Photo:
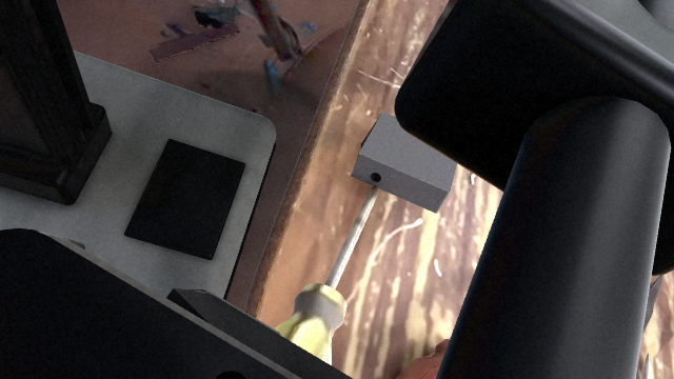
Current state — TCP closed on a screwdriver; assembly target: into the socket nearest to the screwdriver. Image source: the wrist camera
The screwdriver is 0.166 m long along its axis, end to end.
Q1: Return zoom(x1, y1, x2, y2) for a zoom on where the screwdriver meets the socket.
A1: zoom(310, 140, 420, 250)
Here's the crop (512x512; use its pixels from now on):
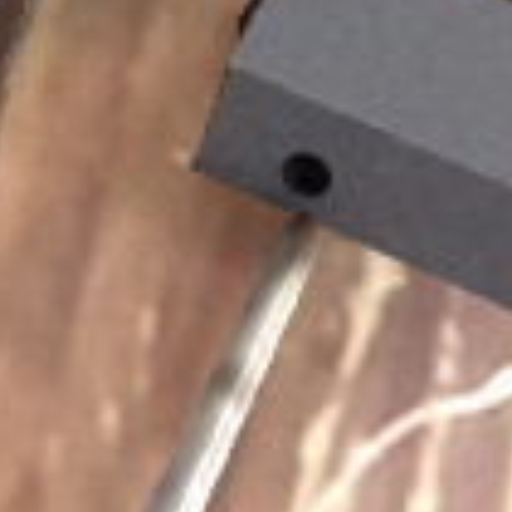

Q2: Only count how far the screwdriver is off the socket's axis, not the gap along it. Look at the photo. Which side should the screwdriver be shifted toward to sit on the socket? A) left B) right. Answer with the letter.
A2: A

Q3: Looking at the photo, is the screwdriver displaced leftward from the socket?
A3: No

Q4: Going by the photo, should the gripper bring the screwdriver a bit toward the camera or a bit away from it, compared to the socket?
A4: A bit toward the camera, 4 mm.

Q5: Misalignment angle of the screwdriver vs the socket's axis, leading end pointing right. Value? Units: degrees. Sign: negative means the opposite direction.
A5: 0

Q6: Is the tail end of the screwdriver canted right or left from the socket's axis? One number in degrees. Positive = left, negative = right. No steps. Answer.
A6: 0

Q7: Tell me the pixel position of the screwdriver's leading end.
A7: (310, 215)

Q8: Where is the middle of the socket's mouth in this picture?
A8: (305, 174)

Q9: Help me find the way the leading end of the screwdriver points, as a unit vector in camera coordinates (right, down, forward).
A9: [0.35, -0.61, 0.72]

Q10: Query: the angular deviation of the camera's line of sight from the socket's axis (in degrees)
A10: 40

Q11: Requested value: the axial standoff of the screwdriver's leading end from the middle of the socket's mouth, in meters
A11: 0.001

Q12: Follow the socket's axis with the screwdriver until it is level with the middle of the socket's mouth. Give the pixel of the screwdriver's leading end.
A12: (312, 210)

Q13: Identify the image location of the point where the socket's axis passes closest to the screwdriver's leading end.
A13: (303, 179)
